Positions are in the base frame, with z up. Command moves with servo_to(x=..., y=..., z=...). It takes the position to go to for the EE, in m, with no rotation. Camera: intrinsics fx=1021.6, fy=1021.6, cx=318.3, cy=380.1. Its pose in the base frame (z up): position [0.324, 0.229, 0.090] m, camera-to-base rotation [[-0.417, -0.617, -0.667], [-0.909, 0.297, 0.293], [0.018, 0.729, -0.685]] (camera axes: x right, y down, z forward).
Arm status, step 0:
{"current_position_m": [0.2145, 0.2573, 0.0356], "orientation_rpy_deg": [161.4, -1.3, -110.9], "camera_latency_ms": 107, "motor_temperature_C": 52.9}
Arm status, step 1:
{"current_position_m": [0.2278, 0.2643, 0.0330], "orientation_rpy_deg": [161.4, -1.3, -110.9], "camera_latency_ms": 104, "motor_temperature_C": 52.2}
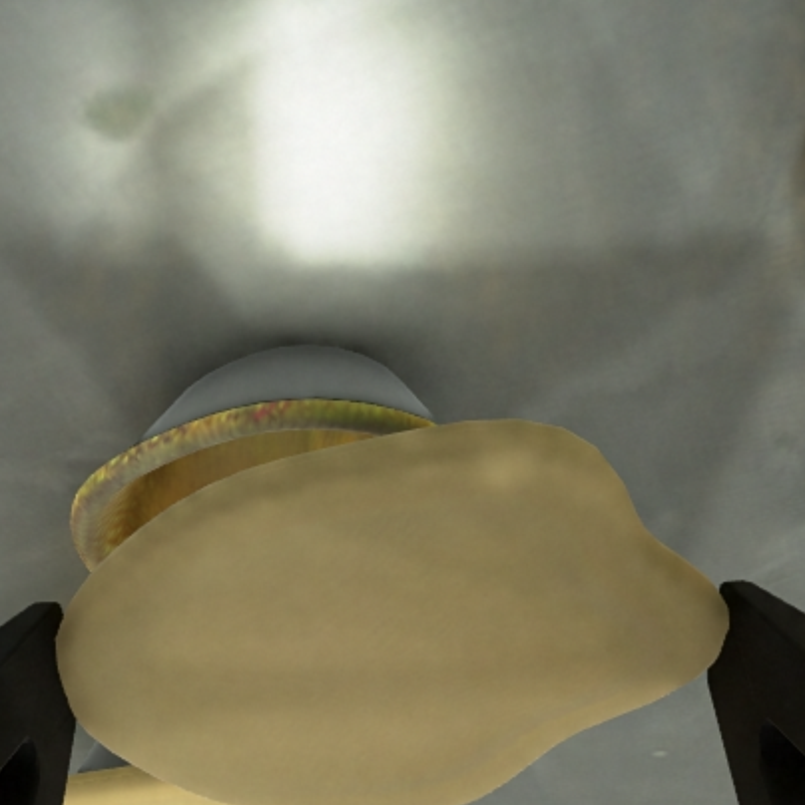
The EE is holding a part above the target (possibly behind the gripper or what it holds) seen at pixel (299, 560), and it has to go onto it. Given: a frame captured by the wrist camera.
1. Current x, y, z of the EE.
[0.2278, 0.2643, 0.0330]
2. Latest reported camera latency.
104 ms
